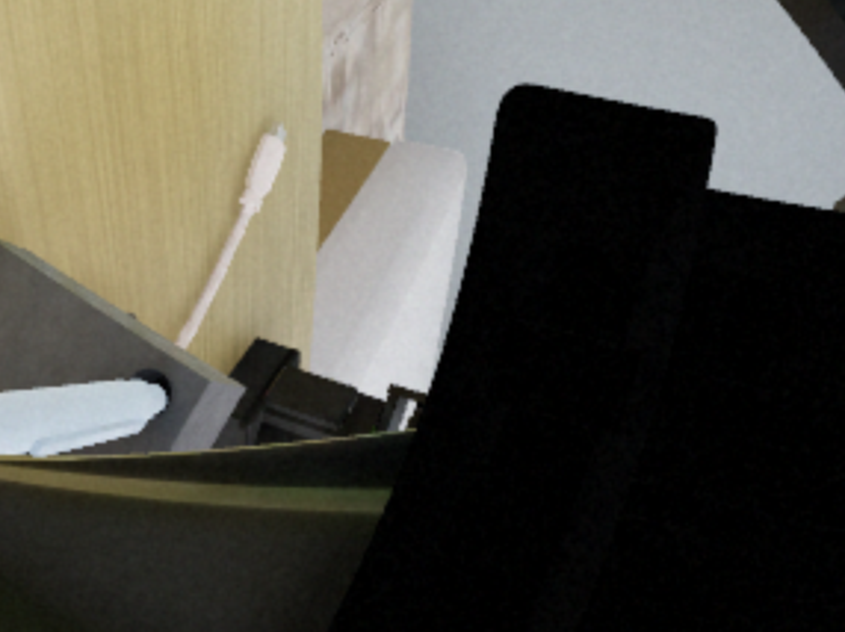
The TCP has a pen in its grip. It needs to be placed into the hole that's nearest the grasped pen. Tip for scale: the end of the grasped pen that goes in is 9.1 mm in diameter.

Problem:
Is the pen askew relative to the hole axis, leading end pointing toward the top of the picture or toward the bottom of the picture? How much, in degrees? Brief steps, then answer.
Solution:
Leading end at (152, 398)
50 mm back along its center line: (24, 420)
If it were straight, that would be at (21, 381)
The difference has a component of 38.5 px toward the bottom of the picture
At about 6.14 px/mm, that's 38.5 / 6.14 = 6.3 mm
Its tail end leans asin(6.3 / 50) = 7° that way, so its leading end points toward the top of the picture
Final answer: Up, 7°
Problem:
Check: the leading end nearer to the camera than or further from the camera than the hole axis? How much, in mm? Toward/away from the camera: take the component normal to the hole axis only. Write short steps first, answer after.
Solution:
Leading end at (152, 398), hole at (147, 393)
Gap along the axis ≈ 1.5 mm
Pushed straight in, it lands at (155, 399)
Its miss has a component of 8.7 px nearer to the camera
Scale that way ≈ 4.16 px/mm
Offset = 8.7 / 4.16 = 2.1 mm
Final answer: Nearer, 2.1 mm
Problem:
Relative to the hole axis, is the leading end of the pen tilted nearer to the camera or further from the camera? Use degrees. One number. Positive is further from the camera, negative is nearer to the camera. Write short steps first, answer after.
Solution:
Leading end at (152, 398)
50 mm back along its center line: (24, 420)
If it were straight, that would be at (21, 381)
The difference has a component of 7.3 px nearer to the camera
At about 5.16 px/mm, that's 7.3 / 5.16 = 1.4 mm
Its tail end leans asin(1.4 / 50) = 2° that way, so its leading end points further from the camera
Final answer: 2
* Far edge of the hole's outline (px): (124, 390)
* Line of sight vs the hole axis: 25°
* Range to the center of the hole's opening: 17.5 cm
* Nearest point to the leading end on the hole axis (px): (144, 393)
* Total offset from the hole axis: 2.3 mm
